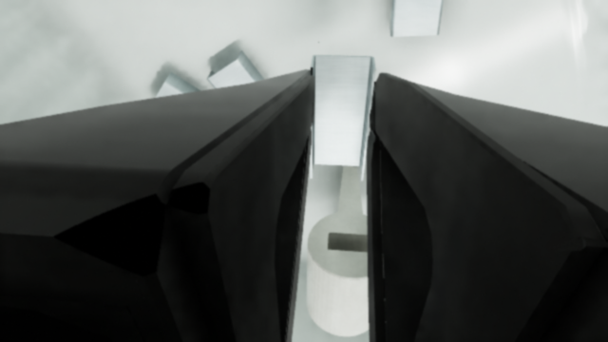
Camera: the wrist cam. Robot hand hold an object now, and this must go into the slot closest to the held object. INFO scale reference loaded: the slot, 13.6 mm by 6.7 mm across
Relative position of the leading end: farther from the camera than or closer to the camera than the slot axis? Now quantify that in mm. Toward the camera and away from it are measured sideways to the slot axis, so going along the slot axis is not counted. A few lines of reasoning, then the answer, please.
Leading end at (336, 171), slot at (350, 242)
Gap along the axis ≈ 28.9 mm
Pushed straight in, it lands at (331, 245)
Its miss has a component of 5.8 px closer to the camera
Scale that way ≈ 2.6 px/mm
Offset = 5.8 / 2.6 = 2.2 mm
Final answer: 2.2 mm closer

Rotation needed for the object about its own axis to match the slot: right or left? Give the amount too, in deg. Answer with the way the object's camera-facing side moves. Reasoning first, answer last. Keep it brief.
Across its leading end, its midline runs from (311, 170) to (362, 172)
Matched to the slot, that would run from (311, 170) to (362, 172)
So it's rolled about 0°
Final answer: 0 deg

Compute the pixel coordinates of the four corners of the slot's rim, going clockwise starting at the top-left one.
(328, 232), (372, 235), (373, 252), (327, 249)

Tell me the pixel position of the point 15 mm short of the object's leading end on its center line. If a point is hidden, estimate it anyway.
(339, 121)

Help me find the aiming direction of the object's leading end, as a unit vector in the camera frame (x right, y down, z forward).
[0.01, 0.77, 0.64]

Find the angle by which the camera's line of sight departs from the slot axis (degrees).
40

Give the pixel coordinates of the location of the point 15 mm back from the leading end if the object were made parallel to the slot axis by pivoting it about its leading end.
(340, 121)
